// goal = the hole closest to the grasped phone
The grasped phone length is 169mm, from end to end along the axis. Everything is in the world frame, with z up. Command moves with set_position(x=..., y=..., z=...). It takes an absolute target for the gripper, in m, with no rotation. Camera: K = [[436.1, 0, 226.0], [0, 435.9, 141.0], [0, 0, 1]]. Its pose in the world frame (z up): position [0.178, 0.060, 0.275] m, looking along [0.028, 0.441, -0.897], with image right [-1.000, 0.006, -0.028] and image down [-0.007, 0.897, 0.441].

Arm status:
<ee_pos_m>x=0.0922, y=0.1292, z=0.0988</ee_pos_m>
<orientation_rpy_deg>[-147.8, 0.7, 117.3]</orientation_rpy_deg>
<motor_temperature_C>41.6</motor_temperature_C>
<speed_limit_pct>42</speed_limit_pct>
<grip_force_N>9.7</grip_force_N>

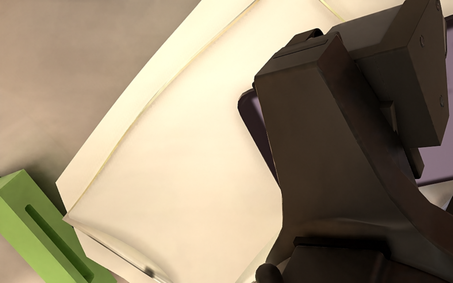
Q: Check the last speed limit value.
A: 42%
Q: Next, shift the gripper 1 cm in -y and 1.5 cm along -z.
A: set_position(x=0.0922, y=0.1192, z=0.0838)
